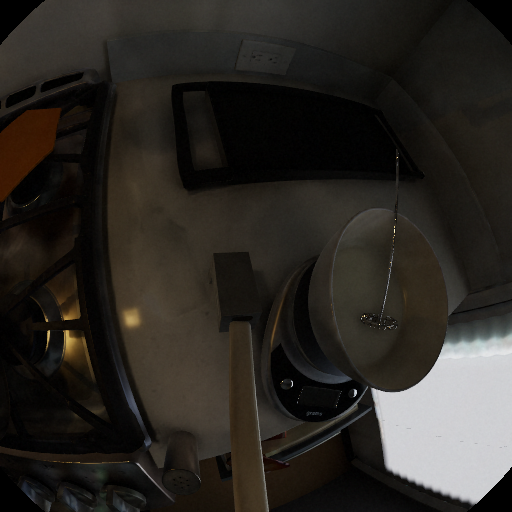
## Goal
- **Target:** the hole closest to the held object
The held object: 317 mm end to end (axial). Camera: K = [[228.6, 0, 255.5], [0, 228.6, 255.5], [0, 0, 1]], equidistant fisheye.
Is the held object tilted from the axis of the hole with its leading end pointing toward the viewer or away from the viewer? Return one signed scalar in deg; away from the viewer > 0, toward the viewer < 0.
18

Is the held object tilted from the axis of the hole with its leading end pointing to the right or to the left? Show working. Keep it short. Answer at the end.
Leading end at [239, 322]
50 mm back along its center line: [242, 388]
If it were straight, that would be at [253, 393]
The difference has a component of 9.5 px to the left
At about 1.67 px/mm, that's 9.5 / 1.67 = 5.7 mm
Its tail end leans asin(5.7 / 50) = 7° that way, so its leading end points to the right
=> right

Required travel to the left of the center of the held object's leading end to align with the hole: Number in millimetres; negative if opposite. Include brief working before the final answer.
Leading end at [239, 322], hole at [242, 319]
Gap along the axis ≈ 4.8 mm
Pushed straight in, it lands at [238, 316]
Its miss has a component of 2.8 px to the left
Scale that way ≈ 1.38 px/mm
Offset = 2.8 / 1.38 = 2.0 mm
=> -2.0

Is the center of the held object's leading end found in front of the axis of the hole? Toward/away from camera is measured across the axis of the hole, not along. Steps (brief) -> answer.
Leading end at [239, 322], hole at [242, 319]
Gap along the axis ≈ 4.8 mm
Pushed straight in, it lands at [238, 316]
Its miss has a component of 2.9 px toward the viewer
Scale that way ≈ 0.51 px/mm
Offset = 2.9 / 0.51 = 5.7 mm
=> yes
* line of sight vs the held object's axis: 51 degrees
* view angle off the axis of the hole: 69 degrees
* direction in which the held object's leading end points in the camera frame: [-0.07, -0.57, 0.82]
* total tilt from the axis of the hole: 20 degrees
